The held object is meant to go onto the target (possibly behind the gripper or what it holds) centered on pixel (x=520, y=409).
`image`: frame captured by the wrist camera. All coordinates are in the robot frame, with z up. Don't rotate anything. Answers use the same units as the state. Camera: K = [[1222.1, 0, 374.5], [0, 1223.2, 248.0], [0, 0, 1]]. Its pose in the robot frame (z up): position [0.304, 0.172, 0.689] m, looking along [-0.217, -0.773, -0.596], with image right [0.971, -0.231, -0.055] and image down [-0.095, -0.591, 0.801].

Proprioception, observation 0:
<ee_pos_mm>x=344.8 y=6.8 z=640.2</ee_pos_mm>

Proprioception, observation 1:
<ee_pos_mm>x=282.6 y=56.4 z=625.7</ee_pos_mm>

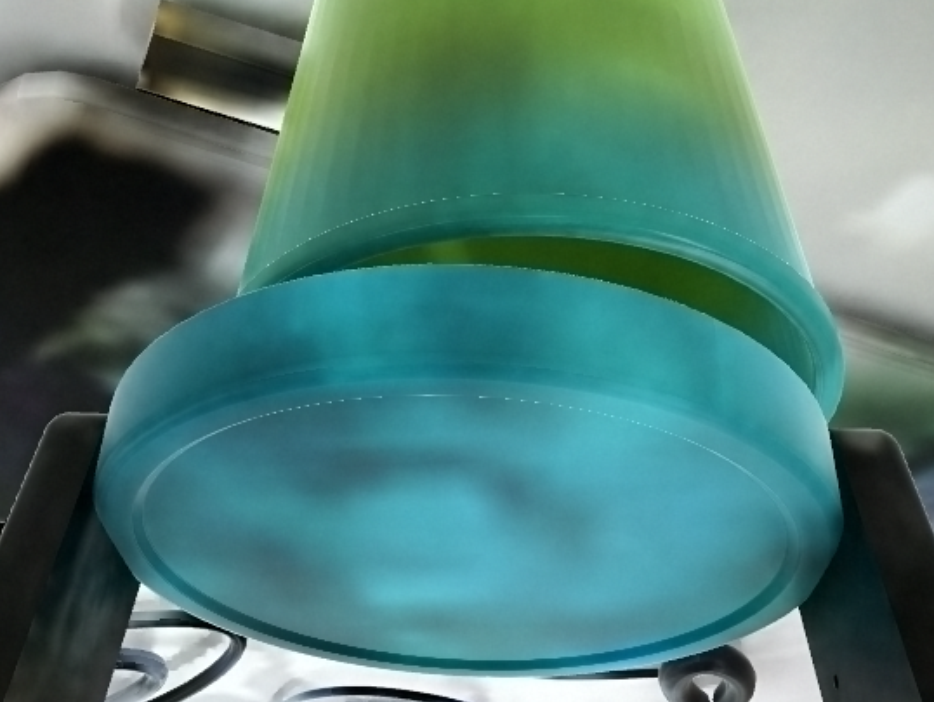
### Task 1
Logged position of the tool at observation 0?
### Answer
x=344.8 y=6.8 z=640.2
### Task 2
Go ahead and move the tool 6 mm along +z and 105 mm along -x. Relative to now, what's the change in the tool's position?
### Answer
x=-105.0 y=0.0 z=6.0
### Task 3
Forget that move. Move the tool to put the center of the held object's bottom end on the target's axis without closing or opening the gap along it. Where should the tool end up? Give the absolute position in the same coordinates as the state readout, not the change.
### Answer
x=288.5 y=53.8 z=625.7
